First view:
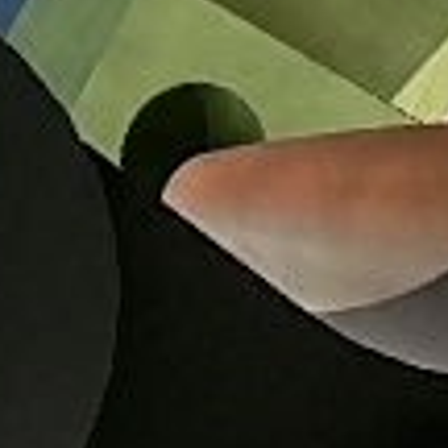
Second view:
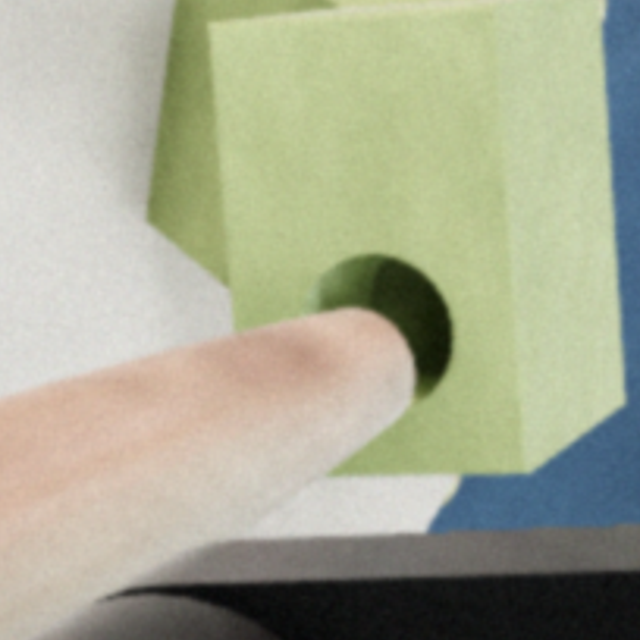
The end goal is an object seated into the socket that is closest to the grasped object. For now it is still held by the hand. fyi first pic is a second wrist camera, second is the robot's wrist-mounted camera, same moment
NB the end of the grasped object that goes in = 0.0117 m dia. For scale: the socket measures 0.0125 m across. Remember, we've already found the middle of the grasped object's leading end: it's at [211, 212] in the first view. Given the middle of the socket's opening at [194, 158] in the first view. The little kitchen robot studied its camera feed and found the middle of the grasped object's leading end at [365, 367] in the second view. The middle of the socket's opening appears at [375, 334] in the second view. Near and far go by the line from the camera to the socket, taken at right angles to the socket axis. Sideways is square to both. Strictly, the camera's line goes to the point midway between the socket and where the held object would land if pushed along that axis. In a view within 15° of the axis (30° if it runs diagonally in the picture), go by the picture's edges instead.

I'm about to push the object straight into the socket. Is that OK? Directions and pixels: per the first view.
Not yet. Tilt the object's back end 6 degrees down in the image, pivoting on its leading end. Move the object 3.2 mm up in the image and 0.8 mm away from the camera. Then slide it straight in.

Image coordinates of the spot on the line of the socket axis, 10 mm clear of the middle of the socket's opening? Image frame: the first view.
[230, 175]

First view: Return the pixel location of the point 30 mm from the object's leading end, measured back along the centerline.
[352, 231]

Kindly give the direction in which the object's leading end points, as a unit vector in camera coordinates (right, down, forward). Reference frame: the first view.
[-0.33, 0.05, 0.94]

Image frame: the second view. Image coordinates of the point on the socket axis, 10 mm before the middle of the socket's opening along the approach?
[333, 354]

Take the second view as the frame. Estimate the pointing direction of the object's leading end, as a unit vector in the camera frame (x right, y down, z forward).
[0.41, -0.19, 0.89]

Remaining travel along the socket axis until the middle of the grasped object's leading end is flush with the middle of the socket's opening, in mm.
12.2 mm

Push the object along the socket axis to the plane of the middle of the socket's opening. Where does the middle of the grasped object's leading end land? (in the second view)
[415, 342]

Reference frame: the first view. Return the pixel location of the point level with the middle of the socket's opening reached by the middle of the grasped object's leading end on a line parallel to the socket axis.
[168, 188]

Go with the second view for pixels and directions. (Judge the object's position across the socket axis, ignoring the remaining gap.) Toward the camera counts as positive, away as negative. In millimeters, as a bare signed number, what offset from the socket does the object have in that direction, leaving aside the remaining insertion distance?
2.7
